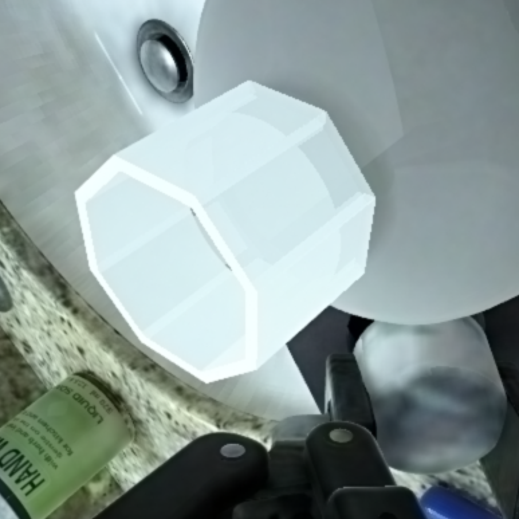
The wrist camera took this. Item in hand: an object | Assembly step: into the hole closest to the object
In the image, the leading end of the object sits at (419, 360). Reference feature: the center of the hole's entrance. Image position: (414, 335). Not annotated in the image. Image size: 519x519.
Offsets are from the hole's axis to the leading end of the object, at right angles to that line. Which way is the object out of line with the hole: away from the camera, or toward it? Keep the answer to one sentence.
It is out of line toward the camera.
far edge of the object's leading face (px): (430, 409)
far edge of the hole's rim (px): (426, 387)
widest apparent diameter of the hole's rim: 141 px
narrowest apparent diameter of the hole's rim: 112 px
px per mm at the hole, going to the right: 4.2
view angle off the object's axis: 39°
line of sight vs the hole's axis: 35°
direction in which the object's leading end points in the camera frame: [0.02, -0.64, 0.77]
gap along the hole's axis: 12.5 mm
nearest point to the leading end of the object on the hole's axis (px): (421, 366)
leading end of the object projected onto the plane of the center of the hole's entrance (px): (412, 329)
